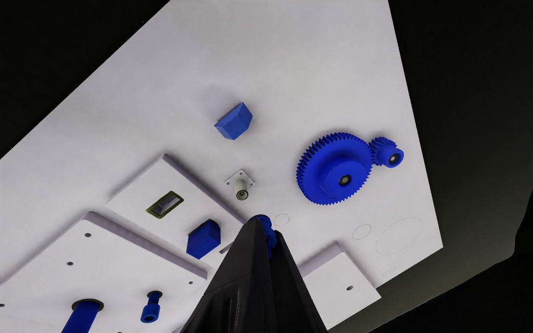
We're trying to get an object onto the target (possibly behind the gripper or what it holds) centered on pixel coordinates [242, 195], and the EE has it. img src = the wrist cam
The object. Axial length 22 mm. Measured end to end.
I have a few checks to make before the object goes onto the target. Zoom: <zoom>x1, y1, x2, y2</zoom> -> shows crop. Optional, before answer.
<zoom>180, 160, 300, 280</zoom>
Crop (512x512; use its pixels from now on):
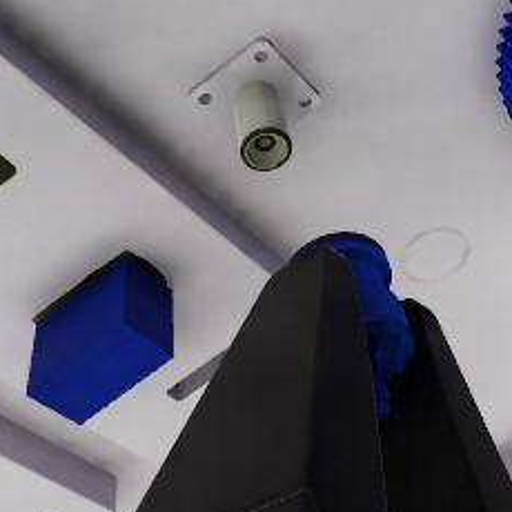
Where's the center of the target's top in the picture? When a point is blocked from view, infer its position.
[266, 151]
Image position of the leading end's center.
[334, 270]
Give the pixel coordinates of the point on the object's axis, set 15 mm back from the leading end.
[362, 359]
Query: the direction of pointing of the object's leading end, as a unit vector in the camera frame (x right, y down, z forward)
[-0.25, -0.46, 0.85]
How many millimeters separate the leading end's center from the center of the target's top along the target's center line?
25.6 mm
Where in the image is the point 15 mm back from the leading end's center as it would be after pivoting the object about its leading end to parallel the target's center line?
[358, 359]
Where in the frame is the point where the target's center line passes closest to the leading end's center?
[289, 265]
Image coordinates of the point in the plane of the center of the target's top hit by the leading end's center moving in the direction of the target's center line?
[304, 157]
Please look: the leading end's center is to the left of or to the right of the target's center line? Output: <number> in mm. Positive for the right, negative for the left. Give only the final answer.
5.7
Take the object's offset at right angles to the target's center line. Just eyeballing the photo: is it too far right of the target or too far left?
It's too far right.
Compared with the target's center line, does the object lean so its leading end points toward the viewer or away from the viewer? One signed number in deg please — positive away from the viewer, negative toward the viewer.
0
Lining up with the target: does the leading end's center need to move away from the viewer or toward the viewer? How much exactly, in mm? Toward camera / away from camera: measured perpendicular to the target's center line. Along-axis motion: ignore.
3.0 mm toward
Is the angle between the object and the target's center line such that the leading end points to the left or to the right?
left
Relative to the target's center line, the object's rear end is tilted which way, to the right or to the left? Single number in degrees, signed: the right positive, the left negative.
2
